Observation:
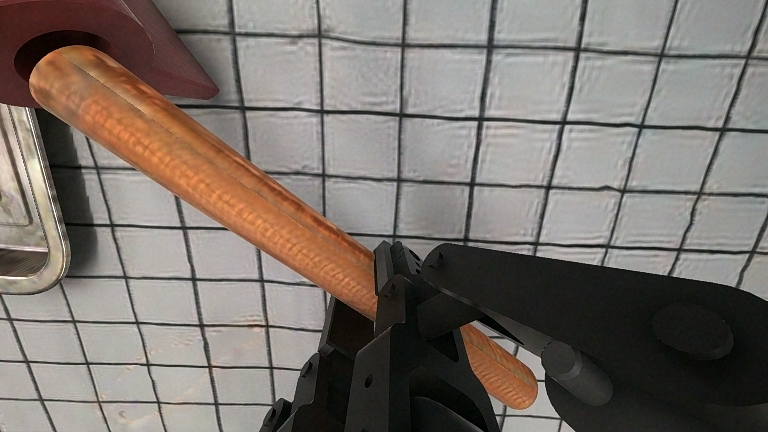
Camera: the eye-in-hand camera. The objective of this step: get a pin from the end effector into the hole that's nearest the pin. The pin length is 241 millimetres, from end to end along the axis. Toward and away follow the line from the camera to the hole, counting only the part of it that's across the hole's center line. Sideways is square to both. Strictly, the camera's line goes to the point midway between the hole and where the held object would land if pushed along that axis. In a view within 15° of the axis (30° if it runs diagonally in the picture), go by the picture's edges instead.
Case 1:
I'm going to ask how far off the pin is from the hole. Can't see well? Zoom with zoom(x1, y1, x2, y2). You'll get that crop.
zoom(0, 0, 400, 400)
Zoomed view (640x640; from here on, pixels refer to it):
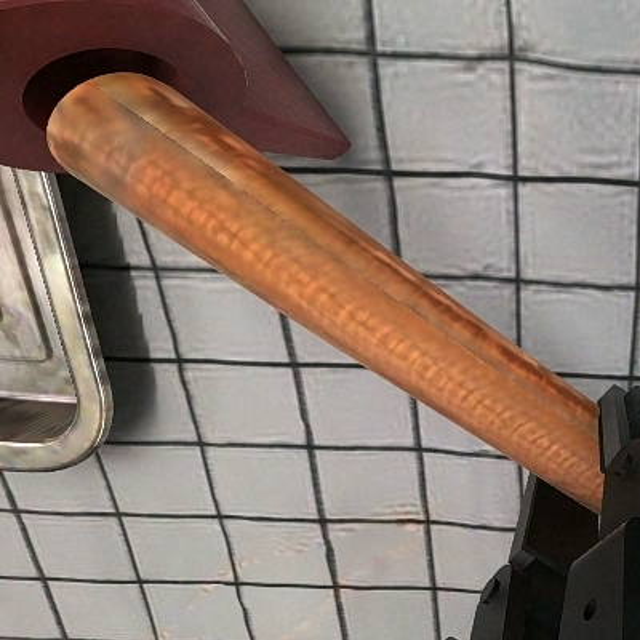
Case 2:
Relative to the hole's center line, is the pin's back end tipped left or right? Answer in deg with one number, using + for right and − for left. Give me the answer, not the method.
16.7
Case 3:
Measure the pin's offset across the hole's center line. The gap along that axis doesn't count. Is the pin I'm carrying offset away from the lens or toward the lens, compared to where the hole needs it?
It's offset toward the lens.
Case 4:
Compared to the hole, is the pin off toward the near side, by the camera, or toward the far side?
Toward the near side, 3.1 mm.
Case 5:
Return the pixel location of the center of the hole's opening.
(114, 101)
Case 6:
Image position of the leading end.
(114, 124)
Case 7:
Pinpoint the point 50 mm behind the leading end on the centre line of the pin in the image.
(351, 288)
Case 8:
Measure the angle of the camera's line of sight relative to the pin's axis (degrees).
57.0°
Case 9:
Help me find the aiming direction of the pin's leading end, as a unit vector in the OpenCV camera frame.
[-0.74, -0.60, -0.31]
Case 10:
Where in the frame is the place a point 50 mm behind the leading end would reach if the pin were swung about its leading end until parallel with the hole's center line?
(295, 331)
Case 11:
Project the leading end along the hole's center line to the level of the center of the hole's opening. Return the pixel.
(89, 95)
